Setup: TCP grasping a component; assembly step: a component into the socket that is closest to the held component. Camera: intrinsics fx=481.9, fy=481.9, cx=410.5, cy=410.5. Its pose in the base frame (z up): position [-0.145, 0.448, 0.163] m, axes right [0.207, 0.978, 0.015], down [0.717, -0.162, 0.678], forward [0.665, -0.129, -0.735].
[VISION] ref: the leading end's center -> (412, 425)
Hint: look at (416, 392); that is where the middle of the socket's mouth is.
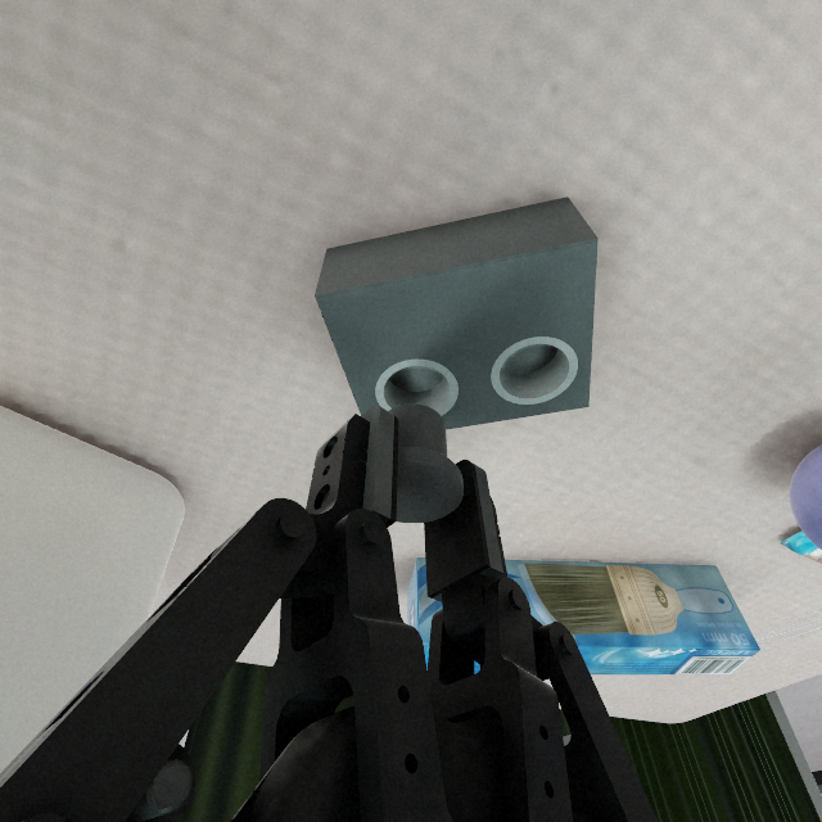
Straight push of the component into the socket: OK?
Not yet. Tilt the component's rear end 2.9° to the right and 2.4° toward the viewer, pivoting on its leading end. Move the component 1.7 mm to the right and 1.7 mm away from the viewer. Then push it straight in.

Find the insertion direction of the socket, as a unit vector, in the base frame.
[0.00, 0.00, -1.00]

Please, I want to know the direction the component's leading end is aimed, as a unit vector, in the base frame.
[-0.03, 0.06, -1.00]

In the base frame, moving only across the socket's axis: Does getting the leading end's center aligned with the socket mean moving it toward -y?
No

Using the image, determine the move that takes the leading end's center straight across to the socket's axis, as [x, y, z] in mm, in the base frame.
[2.0, 1.4, 0.0]

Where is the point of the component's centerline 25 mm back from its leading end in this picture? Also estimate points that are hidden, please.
(410, 488)

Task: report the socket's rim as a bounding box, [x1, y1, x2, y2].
[383, 366, 450, 416]

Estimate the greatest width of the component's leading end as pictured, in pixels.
66 px

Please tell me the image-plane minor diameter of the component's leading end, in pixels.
45 px

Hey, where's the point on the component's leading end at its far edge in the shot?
(413, 446)

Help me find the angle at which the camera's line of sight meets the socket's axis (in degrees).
40.5°

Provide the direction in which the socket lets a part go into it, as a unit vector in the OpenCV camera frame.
[-0.02, -0.68, 0.74]

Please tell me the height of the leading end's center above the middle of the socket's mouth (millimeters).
18.0 mm

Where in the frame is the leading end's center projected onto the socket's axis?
(418, 428)

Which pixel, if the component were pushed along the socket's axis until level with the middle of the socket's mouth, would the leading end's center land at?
(411, 389)
